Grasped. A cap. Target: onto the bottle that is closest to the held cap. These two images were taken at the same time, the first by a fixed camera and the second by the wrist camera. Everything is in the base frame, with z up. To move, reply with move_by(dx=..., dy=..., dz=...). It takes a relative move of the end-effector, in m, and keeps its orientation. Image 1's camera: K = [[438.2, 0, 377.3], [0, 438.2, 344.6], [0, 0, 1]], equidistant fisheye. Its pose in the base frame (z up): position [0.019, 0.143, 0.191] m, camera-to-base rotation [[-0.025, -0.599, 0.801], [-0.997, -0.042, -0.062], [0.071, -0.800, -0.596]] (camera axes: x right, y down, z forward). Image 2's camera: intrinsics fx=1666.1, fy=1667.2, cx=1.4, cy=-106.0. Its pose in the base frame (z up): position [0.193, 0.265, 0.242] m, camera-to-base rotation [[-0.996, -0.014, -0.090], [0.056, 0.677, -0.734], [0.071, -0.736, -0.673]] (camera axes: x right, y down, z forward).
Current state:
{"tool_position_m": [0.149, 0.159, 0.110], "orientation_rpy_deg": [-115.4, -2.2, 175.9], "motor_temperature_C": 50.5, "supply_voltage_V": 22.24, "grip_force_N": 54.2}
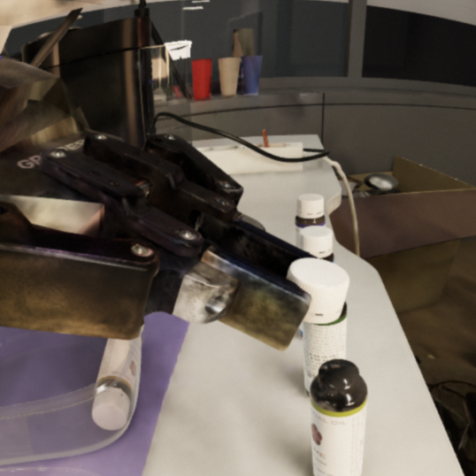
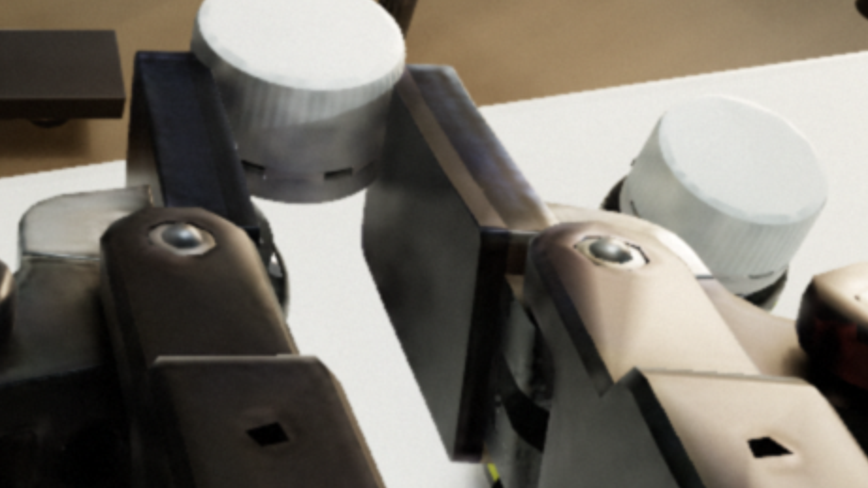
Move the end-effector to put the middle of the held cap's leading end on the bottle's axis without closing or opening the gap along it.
move_by(dx=0.002, dy=-0.010, dz=0.000)

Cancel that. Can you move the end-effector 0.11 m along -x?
move_by(dx=-0.110, dy=0.000, dz=0.000)
